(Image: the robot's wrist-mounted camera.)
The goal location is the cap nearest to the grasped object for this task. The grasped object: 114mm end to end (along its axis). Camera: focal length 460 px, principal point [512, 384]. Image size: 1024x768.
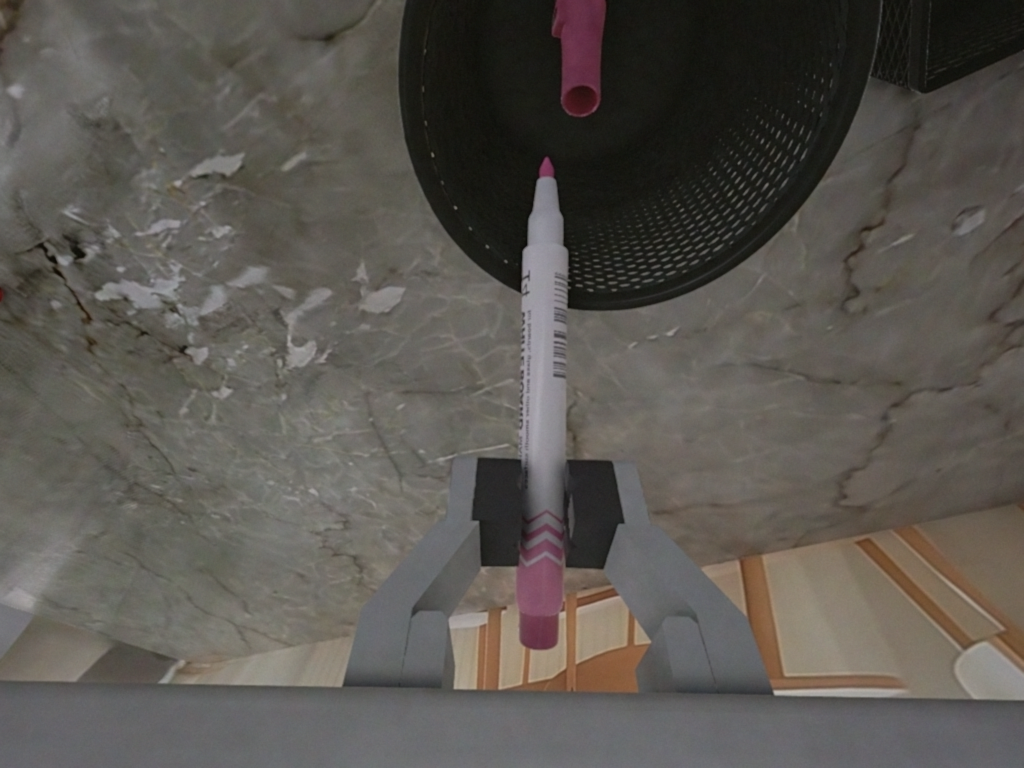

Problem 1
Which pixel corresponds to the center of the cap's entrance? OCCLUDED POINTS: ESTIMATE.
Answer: [580, 100]

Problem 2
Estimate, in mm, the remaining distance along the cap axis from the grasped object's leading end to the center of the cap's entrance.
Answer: 27.6 mm

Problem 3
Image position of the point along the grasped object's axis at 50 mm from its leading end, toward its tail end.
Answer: [543, 357]

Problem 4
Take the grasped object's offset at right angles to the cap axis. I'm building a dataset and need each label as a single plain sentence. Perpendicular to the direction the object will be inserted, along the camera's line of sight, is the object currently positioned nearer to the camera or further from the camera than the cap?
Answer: It is positioned nearer to the camera.

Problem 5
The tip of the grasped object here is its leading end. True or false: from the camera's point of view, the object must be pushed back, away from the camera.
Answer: True

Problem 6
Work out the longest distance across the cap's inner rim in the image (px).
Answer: 34 px

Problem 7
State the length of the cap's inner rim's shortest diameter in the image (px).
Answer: 29 px

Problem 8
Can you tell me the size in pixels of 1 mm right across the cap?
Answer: 3.6

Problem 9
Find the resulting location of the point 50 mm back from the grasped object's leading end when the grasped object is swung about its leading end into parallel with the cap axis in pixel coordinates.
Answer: [539, 344]

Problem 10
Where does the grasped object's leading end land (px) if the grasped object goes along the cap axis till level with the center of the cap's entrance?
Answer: [550, 75]

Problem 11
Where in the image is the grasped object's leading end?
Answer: [546, 158]

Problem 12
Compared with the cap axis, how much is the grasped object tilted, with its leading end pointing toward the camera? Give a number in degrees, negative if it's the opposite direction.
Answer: 11

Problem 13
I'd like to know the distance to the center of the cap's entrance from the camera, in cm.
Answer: 15.3 cm

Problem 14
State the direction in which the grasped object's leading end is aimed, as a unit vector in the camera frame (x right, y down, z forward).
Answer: [0.02, -0.99, 0.11]

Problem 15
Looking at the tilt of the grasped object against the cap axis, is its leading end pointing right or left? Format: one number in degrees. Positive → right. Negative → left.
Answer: -1

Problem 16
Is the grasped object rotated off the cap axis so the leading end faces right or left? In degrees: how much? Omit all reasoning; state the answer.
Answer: left, 1°
